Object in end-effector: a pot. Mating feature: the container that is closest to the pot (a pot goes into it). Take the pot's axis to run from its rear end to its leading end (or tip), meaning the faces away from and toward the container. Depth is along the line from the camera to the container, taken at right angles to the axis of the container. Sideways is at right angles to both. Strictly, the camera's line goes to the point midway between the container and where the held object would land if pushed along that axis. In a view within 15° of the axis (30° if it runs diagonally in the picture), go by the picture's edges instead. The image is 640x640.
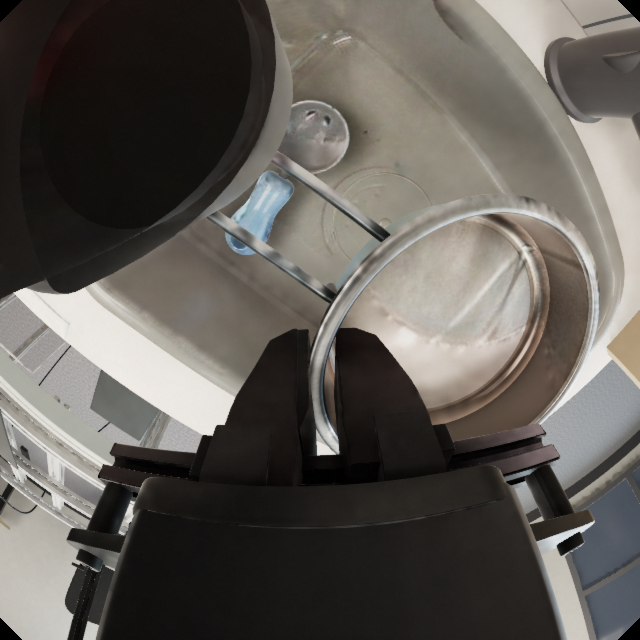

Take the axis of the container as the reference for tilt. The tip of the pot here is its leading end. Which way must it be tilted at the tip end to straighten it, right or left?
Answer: right

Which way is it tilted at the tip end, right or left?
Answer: left

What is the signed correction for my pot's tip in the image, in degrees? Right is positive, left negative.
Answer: 4°

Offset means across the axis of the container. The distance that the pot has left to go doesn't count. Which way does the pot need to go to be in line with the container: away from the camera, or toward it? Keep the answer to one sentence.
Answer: It needs to go toward the camera.

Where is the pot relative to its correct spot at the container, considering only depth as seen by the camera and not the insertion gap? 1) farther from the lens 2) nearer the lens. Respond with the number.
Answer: 1

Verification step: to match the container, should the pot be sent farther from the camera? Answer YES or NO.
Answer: NO
